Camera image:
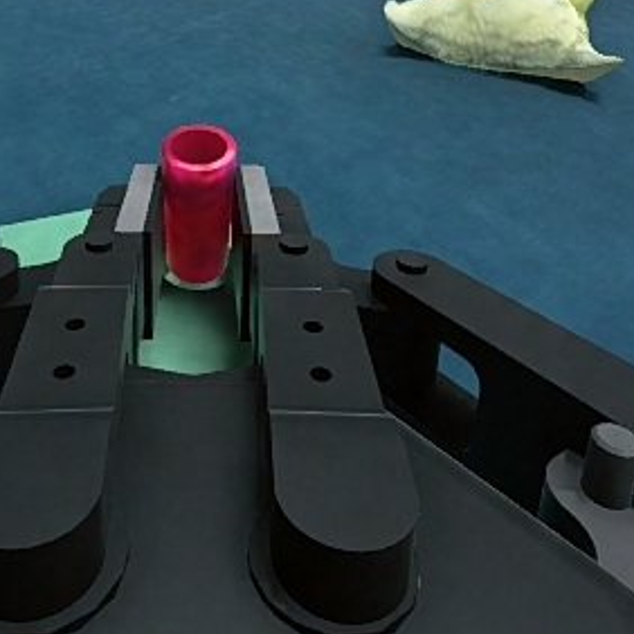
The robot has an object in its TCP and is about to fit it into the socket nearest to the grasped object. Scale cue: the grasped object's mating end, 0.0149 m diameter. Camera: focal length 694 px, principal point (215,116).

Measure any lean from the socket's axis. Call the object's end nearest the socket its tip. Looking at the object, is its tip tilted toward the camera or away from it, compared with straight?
away
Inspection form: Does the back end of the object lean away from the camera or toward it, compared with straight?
The back end leans 3.6° toward the camera.
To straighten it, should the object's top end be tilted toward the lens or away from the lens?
Away from the lens, 3.6 degrees.
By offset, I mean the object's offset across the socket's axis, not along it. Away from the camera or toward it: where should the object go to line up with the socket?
Away from it
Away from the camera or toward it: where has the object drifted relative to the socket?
Toward it
